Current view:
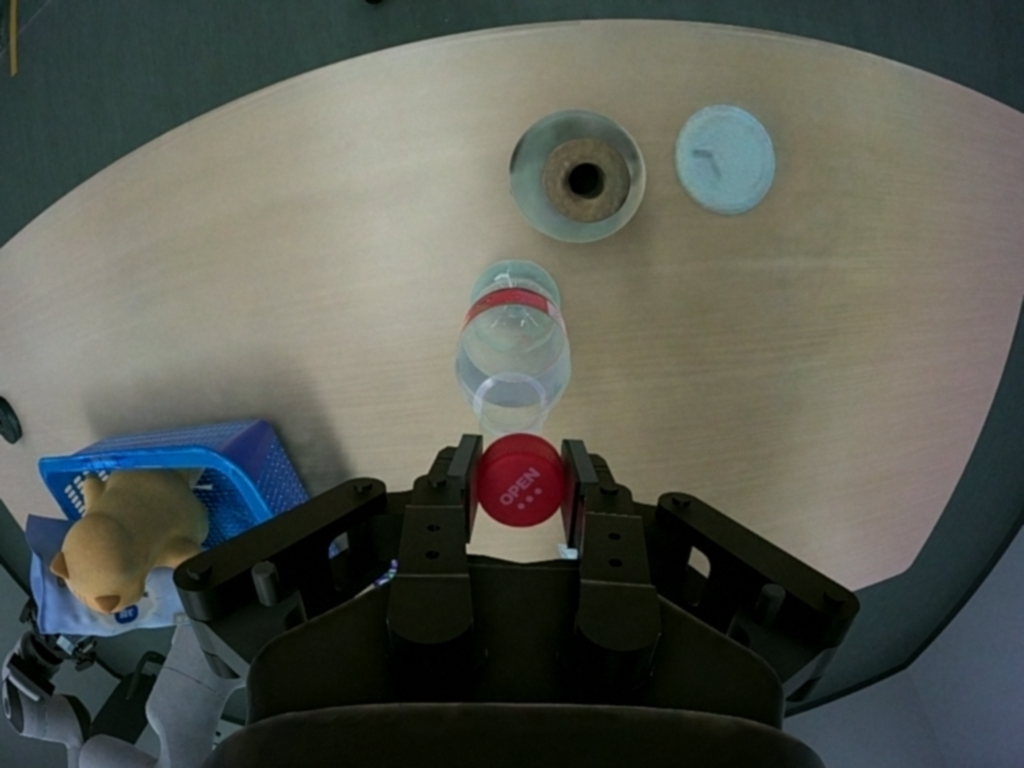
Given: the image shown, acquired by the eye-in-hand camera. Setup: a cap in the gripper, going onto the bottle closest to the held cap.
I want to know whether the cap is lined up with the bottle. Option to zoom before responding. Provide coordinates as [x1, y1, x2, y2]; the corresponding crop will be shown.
[370, 270, 610, 510]
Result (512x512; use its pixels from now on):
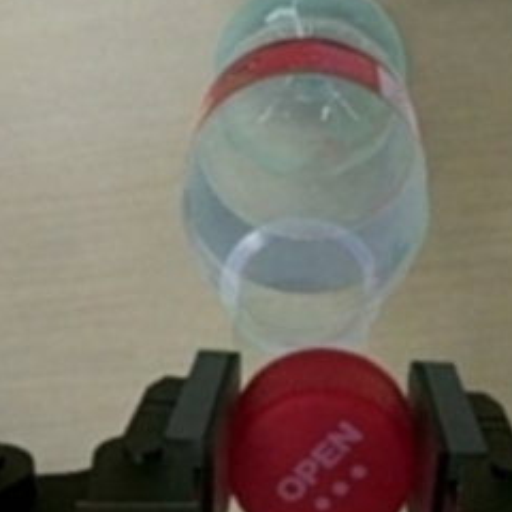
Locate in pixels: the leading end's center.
(322, 429)
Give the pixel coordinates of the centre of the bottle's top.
(301, 291)
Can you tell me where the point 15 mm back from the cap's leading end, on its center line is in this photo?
(321, 476)
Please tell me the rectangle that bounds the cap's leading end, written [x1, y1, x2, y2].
[232, 347, 411, 504]
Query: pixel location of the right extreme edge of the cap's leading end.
(411, 431)
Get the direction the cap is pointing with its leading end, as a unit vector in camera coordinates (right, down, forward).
[0.03, -0.29, 0.96]
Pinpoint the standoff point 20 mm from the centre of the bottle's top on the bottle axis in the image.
(299, 352)
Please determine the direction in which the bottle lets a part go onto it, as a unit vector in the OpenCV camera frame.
[0.02, -0.49, 0.87]
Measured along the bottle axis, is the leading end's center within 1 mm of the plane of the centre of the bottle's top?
no
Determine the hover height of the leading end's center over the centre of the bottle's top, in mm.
41 mm
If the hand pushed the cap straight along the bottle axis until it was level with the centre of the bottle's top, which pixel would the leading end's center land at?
(322, 294)
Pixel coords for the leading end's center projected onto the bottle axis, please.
(296, 426)
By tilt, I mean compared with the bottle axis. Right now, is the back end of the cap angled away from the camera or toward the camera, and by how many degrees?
Toward the camera, 13 degrees
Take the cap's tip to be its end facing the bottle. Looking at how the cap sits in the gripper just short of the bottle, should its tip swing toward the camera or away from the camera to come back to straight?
Its tip should swing 13° toward the camera.
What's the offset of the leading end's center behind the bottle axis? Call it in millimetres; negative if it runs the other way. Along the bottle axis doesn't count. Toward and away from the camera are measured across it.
0
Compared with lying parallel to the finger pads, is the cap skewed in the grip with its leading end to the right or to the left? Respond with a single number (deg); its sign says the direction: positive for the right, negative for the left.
0
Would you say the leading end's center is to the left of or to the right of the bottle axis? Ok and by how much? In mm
right, 4 mm
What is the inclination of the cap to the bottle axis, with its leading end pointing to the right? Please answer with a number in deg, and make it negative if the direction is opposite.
1
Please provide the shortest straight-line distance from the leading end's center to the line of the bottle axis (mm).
4 mm
